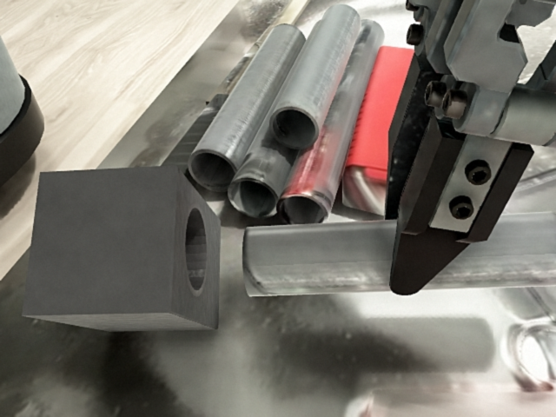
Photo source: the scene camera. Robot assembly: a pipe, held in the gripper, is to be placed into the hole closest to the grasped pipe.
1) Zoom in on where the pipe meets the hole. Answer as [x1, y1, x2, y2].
[110, 87, 440, 417]
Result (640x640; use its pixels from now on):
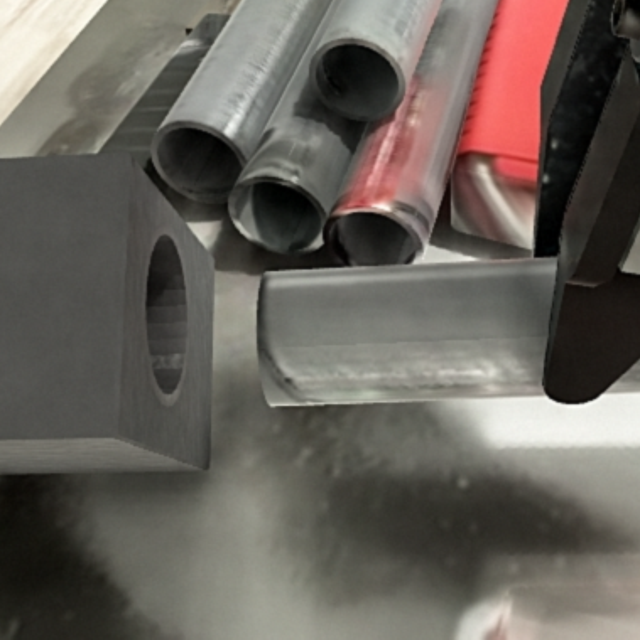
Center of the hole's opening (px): x=168, y=314
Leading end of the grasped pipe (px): x=269, y=338
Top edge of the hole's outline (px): x=166, y=234
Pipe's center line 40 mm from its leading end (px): x=519, y=327
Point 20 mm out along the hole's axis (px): x=291, y=310
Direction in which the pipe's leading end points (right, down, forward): [-0.99, 0.05, 0.13]
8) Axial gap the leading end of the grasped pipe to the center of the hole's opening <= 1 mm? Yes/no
No
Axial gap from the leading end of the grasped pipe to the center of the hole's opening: 15.7 mm
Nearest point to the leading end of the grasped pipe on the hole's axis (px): x=264, y=310
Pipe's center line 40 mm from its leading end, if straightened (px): x=518, y=330
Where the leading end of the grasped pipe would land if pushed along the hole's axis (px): x=175, y=341
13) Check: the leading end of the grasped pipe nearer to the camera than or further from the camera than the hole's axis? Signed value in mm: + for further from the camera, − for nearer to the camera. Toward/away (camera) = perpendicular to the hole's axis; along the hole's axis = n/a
4.4
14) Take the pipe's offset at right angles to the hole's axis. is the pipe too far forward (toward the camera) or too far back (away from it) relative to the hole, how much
too far back, 4.4 mm
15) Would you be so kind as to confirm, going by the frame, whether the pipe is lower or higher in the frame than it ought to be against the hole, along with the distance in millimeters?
Lower, 4.4 mm
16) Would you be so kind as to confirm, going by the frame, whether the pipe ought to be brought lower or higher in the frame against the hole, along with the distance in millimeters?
Higher, 4.4 mm
